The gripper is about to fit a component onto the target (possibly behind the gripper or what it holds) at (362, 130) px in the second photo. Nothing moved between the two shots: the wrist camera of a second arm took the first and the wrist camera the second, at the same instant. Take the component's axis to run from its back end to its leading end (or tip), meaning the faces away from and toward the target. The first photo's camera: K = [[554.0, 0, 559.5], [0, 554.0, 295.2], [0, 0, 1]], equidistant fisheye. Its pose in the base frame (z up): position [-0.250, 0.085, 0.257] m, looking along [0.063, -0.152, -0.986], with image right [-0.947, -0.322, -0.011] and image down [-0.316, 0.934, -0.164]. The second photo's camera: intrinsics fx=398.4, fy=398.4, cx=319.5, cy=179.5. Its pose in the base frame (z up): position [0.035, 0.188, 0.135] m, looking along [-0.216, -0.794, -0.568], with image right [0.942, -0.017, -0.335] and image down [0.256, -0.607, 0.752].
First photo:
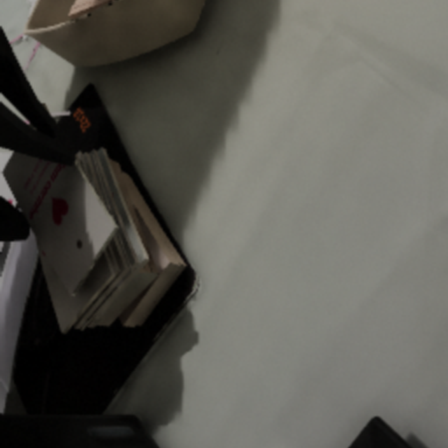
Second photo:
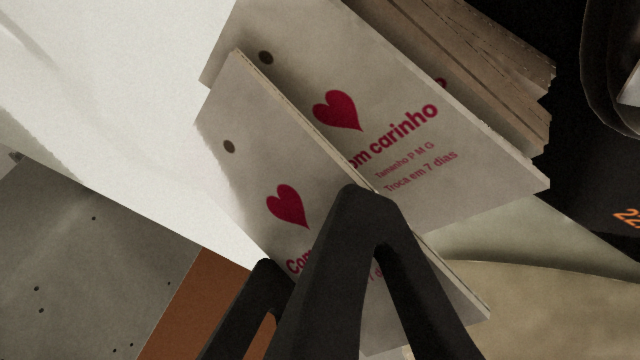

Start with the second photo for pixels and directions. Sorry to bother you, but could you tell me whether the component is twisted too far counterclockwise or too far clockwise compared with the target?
Counterclockwise
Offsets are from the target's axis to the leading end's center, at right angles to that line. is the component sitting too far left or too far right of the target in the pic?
too far left
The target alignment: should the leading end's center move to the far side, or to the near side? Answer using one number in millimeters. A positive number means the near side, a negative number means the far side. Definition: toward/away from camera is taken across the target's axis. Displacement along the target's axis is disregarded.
19.2
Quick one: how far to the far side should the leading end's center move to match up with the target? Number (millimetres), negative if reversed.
-19.2
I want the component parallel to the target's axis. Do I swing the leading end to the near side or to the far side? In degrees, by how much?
Near side, 14 degrees
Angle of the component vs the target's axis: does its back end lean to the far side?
No
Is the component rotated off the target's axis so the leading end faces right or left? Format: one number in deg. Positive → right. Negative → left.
14
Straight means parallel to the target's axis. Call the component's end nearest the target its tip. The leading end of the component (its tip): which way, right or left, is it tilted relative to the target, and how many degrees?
Right, 14°
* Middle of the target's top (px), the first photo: (65, 239)
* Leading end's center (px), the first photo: (55, 198)
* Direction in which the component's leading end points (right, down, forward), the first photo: [-0.07, -0.17, 0.98]
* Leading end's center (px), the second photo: (314, 221)
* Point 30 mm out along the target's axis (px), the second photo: (326, 219)
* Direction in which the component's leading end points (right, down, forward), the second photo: [0.49, -0.49, 0.72]
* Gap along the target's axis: 21.2 mm
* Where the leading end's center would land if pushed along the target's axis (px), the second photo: (337, 166)
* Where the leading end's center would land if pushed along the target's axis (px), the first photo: (83, 209)
